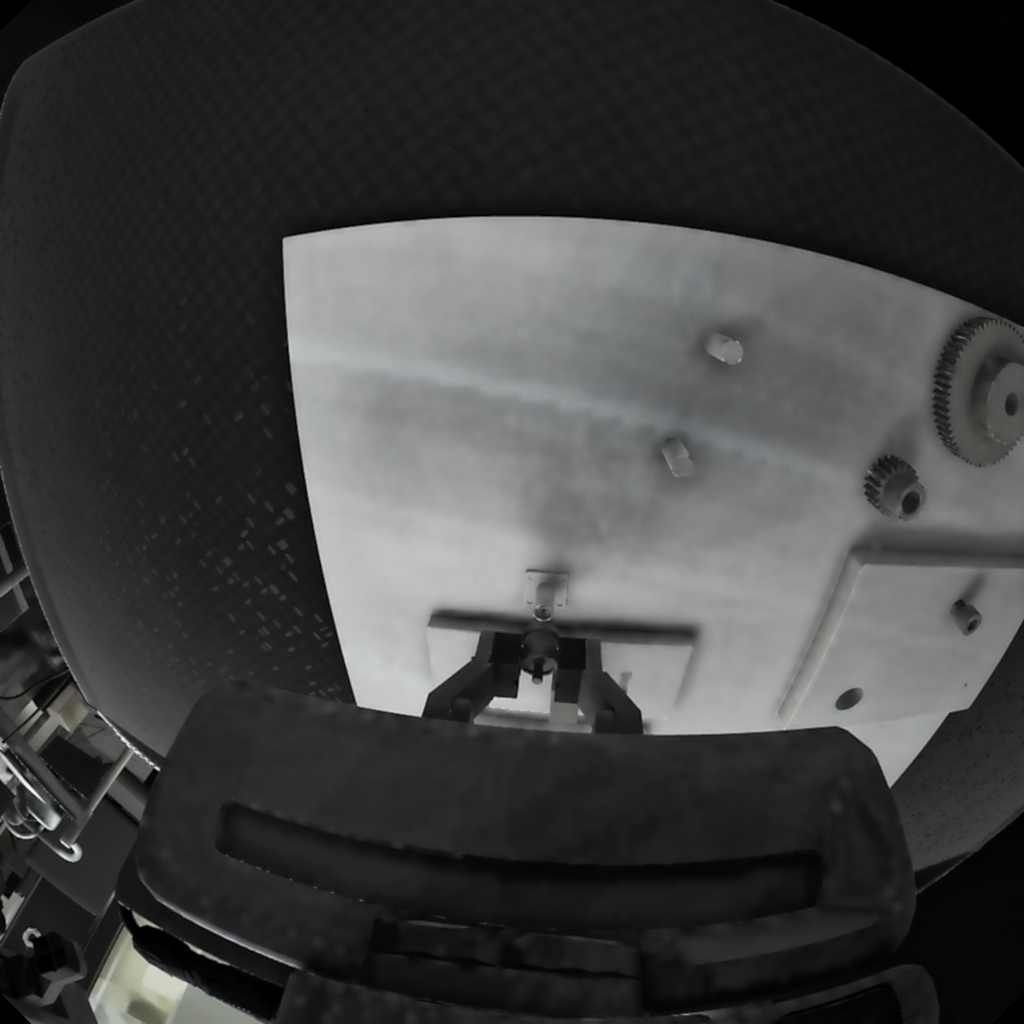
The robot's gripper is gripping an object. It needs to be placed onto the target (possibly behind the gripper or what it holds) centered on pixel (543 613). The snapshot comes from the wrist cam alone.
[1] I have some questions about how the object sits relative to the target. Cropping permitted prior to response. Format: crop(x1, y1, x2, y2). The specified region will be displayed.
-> crop(500, 580, 620, 700)
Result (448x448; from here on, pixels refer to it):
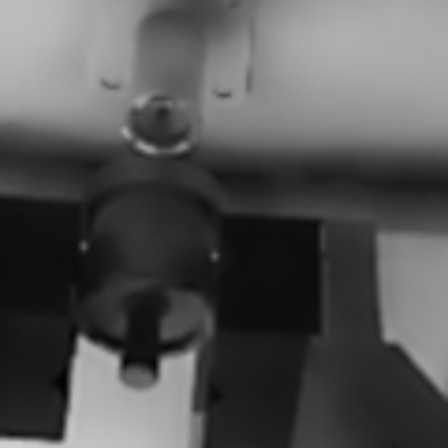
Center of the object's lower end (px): (154, 203)
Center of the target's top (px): (161, 125)
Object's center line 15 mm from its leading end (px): (143, 321)
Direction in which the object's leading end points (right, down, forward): [0.11, -0.55, 0.83]
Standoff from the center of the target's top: 9.6 mm
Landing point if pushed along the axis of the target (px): (160, 143)
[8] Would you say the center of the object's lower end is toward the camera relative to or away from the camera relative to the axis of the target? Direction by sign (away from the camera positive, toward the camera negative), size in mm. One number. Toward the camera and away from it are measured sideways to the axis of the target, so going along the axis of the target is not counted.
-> +2.3
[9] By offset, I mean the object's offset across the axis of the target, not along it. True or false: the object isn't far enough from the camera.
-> False
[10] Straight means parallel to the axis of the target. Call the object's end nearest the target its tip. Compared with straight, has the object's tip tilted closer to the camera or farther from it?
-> Closer to the camera.
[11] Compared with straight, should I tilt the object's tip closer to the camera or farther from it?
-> Farther from the camera.
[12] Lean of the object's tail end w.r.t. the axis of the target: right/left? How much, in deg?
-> 1.1° right
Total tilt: 7.2°
